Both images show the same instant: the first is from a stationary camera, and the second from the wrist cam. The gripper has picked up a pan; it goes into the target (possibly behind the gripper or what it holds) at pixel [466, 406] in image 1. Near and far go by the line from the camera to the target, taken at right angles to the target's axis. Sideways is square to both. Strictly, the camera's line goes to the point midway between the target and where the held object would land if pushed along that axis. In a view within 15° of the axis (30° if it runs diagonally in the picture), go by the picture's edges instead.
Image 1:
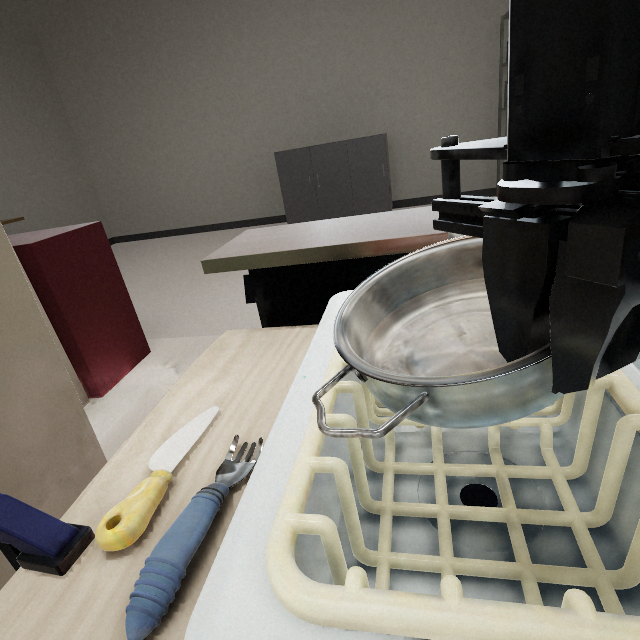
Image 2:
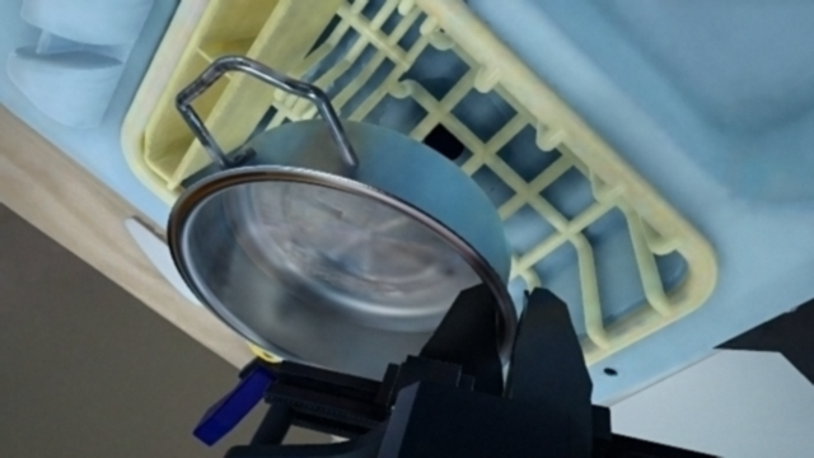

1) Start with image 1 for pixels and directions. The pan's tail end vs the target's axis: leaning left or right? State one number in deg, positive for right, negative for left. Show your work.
Leading end at [467, 350]
20 mm back along its center line: [457, 312]
If it were straight, that would be at [467, 307]
The difference has a component of 9.9 px left
At about 2.62 px/mm, that's 9.9 / 2.62 = 3.8 mm
Its tail end leans asin(3.8 / 20) = 11° that way, so its leading end points right
=> -11

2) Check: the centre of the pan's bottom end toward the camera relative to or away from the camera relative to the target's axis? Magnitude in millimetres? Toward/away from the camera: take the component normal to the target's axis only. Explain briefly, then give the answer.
Image 1: leading end at [467, 350], target at [466, 406]
Image 2: leading end at [368, 230], target at [413, 234]
Let g be the gap along the axis, d the offset away from image 1's camera, and s the offset to the right in image 1
s ≈ 0.8 mm
In image 1 it looks 23.6 mm out along the axis: 0.79 g + 0.61 d = 23.6
In image 2 it looks -13.4 mm across the axis (right is positive): -0.9 d + 0.44 s = -13.4
Solving: g = 18.1 mm, d = 15.3 mm
=> 15.3 mm away

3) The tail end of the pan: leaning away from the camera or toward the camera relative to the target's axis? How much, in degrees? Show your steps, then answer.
Leading end at [467, 350]
20 mm back along its center line: [457, 312]
If it were straight, that would be at [467, 307]
The difference has a component of 3.6 px toward the camera
At about 1.03 px/mm, that's 3.6 / 1.03 = 3.5 mm
Its tail end leans asin(3.5 / 20) = 10° that way, so its leading end points away from the camera
=> 10° toward

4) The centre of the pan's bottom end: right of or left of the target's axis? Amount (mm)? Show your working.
Leading end at [467, 350], target at [466, 406]
Gap along the axis ≈ 18.0 mm
Pushed straight in, it lands at [467, 385]
Its miss has a component of 1.9 px right
Scale that way ≈ 2.48 px/mm
Offset = 1.9 / 2.48 = 0.8 mm
=> 0.8 mm right
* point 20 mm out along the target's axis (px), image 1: [465, 365]
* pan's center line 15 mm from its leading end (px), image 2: [353, 266]
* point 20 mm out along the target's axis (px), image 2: [398, 267]
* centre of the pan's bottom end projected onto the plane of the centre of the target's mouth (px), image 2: [384, 202]
